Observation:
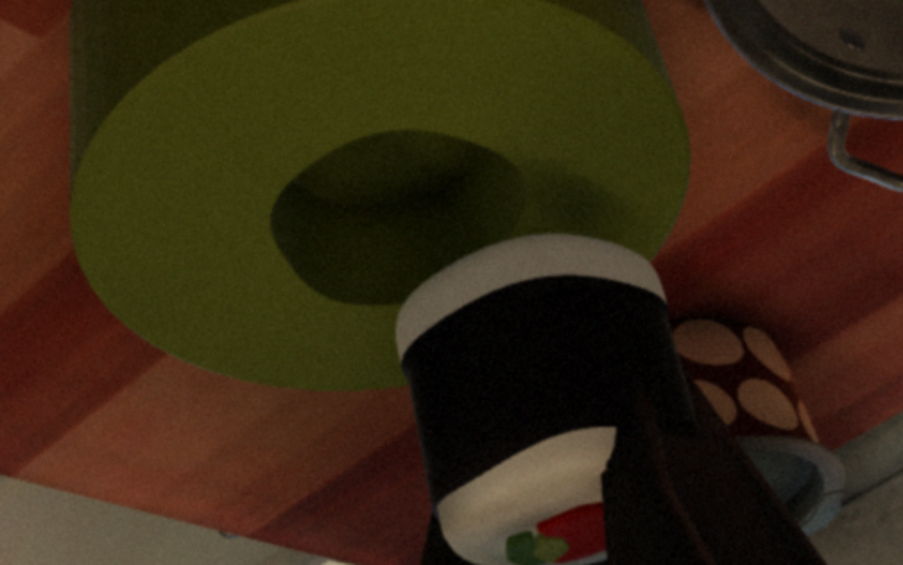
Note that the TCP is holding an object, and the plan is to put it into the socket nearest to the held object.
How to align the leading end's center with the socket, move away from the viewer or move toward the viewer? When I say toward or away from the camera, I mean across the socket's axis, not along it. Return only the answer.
away
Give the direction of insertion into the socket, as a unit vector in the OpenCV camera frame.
[-0.23, -0.79, 0.57]
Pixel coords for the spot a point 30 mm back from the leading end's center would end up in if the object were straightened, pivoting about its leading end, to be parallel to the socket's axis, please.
(570, 514)
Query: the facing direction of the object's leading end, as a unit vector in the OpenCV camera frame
[-0.24, -0.84, 0.49]
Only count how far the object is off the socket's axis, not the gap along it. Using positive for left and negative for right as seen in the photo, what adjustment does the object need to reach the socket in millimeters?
+13.4 mm
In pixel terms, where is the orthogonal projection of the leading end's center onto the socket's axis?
(420, 343)
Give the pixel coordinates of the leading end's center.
(520, 304)
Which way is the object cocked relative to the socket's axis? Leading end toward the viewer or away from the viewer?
toward
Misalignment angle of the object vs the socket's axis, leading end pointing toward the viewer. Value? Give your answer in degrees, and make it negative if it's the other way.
+5
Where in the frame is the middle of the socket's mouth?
(398, 223)
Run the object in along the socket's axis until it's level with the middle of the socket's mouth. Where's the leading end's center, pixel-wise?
(492, 186)
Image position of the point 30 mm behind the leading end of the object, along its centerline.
(573, 524)
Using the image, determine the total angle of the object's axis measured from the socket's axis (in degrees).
5°
